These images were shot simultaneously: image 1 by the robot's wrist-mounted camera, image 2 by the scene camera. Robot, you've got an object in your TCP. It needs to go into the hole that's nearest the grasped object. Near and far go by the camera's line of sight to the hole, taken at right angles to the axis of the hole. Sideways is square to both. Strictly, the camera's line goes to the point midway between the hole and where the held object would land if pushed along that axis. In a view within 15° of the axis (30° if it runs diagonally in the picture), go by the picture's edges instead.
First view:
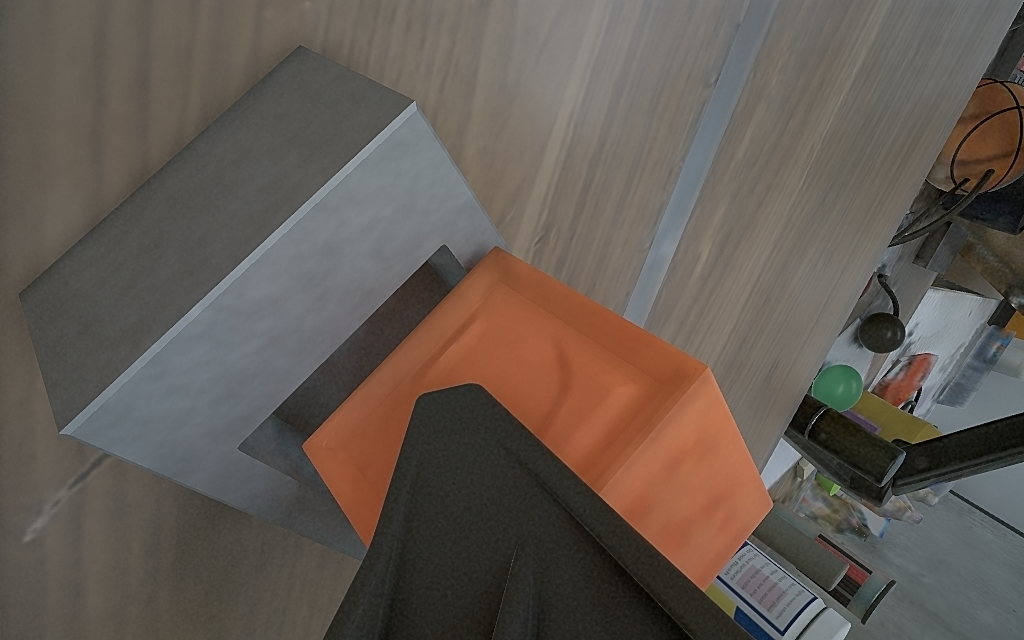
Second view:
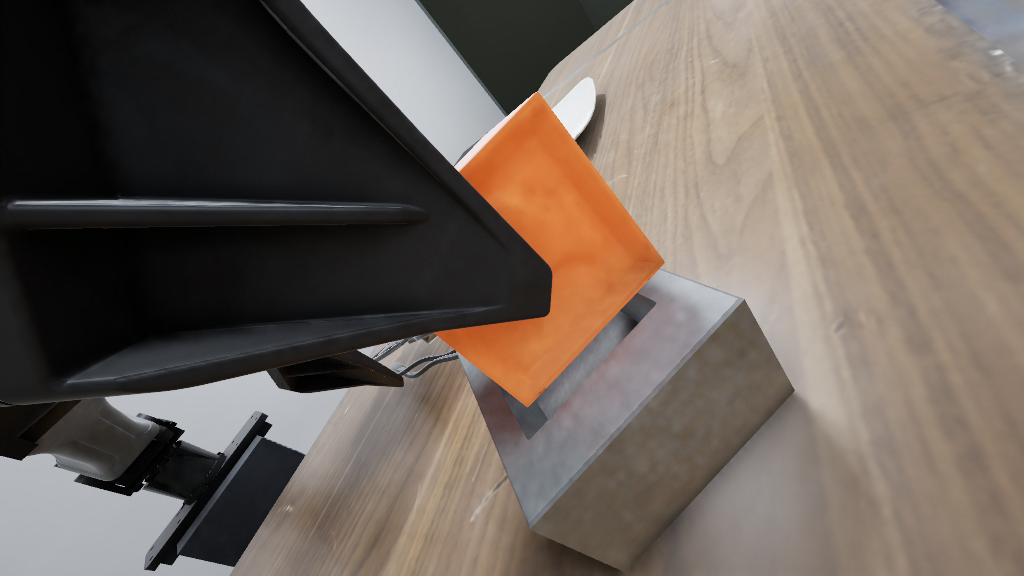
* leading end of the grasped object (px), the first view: [469, 407]
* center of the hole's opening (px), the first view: [415, 403]
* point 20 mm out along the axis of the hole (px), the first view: [465, 457]
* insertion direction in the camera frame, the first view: [-0.62, -0.47, 0.63]
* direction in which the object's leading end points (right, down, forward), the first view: [-0.58, -0.40, 0.71]
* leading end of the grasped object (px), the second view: [557, 306]
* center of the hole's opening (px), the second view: [550, 331]
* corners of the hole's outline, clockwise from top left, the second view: [566, 258], [657, 302], [528, 441], [479, 350]
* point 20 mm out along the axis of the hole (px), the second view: [515, 298]
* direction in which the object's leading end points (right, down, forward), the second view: [0.67, 0.65, 0.37]
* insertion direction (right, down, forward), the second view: [0.64, 0.61, 0.47]
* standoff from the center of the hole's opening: 8.6 mm
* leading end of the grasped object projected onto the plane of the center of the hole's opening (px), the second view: [571, 320]
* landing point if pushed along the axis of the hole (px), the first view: [448, 386]
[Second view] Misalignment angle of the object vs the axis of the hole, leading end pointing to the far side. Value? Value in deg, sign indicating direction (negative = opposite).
-6.1
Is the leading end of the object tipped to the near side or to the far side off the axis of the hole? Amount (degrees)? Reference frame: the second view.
6.1 deg to the near side
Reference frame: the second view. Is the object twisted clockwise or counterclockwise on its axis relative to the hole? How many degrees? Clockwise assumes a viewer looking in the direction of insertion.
0.4 deg counterclockwise
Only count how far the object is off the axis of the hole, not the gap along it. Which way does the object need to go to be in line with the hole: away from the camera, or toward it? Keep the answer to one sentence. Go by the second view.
It needs to go away from the camera.
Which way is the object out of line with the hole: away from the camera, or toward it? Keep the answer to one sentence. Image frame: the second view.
It is out of line toward the camera.
